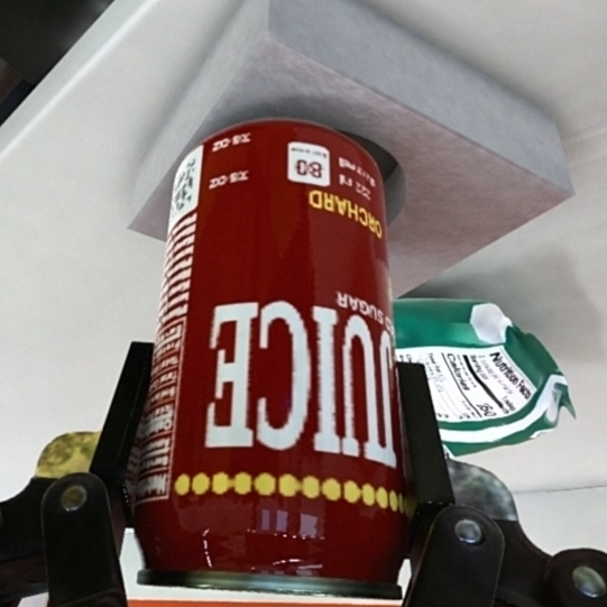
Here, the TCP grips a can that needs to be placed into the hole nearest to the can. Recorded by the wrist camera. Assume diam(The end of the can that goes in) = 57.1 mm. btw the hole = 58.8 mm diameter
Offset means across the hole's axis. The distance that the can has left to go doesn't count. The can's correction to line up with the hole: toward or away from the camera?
Away
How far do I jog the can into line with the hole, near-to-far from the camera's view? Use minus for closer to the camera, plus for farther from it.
+14 mm
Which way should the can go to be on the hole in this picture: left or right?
right
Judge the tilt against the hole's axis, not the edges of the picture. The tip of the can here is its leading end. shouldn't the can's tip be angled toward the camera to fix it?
no
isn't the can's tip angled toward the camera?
yes
